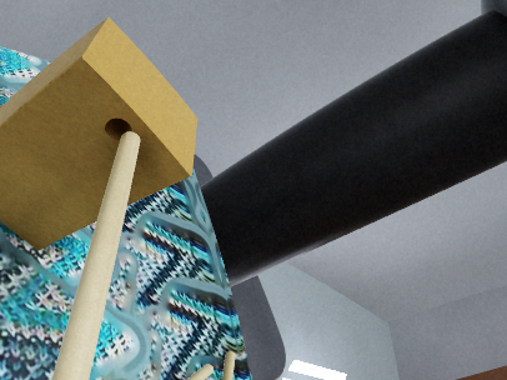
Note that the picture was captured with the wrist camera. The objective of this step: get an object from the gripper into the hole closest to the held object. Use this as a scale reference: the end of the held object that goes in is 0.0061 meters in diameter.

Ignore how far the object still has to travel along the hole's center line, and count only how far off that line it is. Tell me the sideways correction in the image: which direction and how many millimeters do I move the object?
Left, 5 mm

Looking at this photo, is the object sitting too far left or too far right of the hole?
It's sitting too far right.

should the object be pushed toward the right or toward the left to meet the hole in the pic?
toward the left

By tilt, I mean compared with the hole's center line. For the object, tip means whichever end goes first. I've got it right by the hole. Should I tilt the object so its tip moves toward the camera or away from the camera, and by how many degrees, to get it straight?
Tip toward the camera, 3.0°
